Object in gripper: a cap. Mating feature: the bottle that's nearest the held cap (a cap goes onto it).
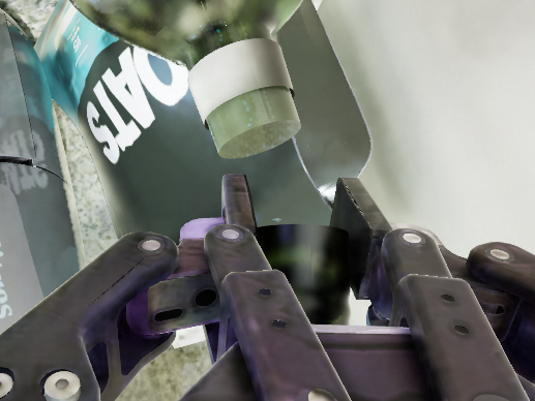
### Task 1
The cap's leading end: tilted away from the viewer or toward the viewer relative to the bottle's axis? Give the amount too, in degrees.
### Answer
5° away
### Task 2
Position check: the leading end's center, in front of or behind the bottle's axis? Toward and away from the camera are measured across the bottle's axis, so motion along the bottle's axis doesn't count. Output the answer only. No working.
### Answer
in front
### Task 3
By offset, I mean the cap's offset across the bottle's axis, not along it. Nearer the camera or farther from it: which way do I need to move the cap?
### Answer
Farther from it.
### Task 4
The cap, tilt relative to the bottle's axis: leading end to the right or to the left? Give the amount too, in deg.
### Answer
18° right
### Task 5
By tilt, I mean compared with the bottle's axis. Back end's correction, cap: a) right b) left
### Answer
a
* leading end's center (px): (294, 234)
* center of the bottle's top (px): (259, 140)
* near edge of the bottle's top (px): (255, 127)
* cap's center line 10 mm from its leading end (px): (295, 268)
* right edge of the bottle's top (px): (301, 125)
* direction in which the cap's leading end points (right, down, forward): [0.03, -0.98, 0.22]
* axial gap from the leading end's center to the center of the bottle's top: 32 mm
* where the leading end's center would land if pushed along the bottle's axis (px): (259, 134)
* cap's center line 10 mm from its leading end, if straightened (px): (306, 267)
